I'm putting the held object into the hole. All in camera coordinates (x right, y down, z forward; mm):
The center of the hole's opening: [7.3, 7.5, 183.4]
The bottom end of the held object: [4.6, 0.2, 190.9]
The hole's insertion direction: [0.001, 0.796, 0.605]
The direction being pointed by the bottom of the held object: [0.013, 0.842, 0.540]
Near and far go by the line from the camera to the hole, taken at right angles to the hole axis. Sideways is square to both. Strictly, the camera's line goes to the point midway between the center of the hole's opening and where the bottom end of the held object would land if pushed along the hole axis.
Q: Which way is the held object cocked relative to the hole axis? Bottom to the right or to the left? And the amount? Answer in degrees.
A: right, 1 deg

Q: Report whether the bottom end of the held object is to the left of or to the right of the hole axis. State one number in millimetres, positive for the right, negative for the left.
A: -3

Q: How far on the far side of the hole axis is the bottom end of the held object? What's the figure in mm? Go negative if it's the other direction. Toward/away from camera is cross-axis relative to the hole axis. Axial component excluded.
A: 10
